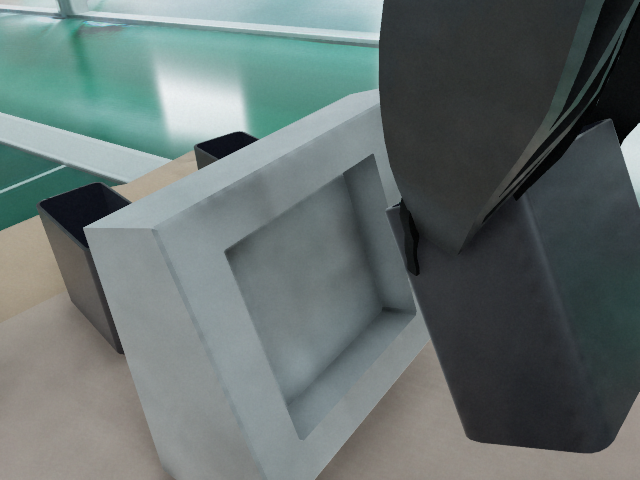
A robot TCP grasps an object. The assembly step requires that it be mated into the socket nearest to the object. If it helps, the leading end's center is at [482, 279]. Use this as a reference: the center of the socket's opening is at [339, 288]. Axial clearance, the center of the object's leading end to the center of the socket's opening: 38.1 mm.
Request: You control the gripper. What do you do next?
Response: Swing the object's tail end 10.5° down in the image and 6.6° away from the camera, pivoting on its leading end. Roll it 8.6° counterclockwise, as seen from its tail end. Shift the object 5.2 mm down in the image and 5.2 mm towards the camera. Then slide it straight in.
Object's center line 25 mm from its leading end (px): [593, 264]
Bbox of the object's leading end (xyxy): [378, 153, 557, 441]
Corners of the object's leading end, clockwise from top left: [378, 211], [498, 153], [557, 328], [462, 441]
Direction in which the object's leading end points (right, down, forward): [-0.67, 0.18, 0.73]
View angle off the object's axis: 58.8°
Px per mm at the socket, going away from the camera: 2.4
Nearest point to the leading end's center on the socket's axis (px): [470, 301]
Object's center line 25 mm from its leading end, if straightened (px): [600, 288]
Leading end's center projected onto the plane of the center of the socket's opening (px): [353, 270]
